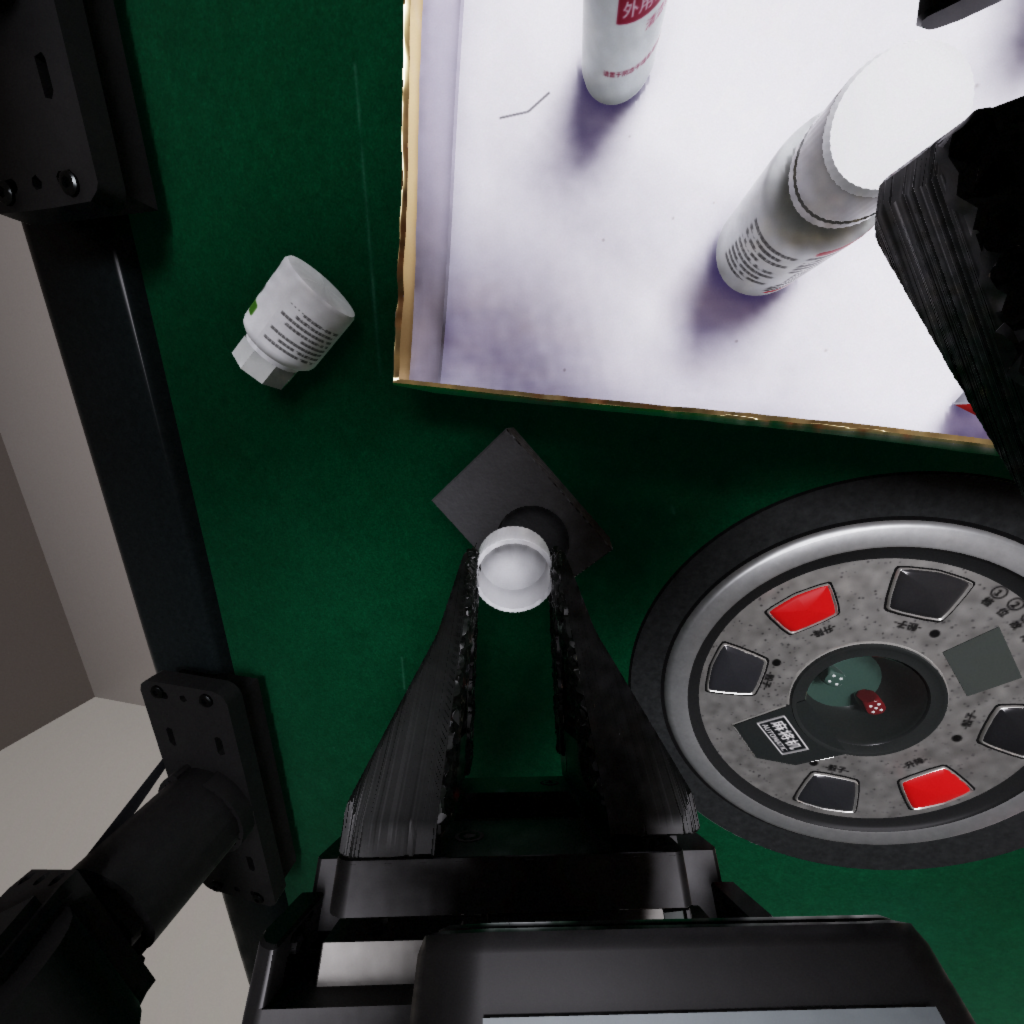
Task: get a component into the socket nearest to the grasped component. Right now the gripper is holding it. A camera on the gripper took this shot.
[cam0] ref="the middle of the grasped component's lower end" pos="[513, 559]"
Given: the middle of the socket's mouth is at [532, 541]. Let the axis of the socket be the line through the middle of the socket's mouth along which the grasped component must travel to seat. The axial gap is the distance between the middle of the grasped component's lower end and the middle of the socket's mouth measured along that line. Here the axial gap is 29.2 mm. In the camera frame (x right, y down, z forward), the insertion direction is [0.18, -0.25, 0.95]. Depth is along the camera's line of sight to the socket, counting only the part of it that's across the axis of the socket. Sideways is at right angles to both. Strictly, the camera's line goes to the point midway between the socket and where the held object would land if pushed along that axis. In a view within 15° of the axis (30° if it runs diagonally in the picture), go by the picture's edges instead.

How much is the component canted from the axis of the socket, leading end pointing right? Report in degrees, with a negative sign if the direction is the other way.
-11.0
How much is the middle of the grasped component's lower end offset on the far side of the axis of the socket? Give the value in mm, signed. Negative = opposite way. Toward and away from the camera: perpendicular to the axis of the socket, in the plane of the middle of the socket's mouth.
-1
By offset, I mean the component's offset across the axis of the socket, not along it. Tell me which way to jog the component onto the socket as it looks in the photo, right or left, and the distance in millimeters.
Right, 4 millimeters
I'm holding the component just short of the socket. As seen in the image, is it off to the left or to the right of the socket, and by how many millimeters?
To the left, 4 mm
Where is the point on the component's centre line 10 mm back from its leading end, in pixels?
[513, 570]
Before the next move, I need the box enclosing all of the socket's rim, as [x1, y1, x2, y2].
[496, 505, 569, 575]
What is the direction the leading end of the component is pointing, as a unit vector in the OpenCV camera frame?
[0.00, -0.30, 0.95]
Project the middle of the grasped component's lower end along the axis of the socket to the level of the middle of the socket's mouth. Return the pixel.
[524, 536]
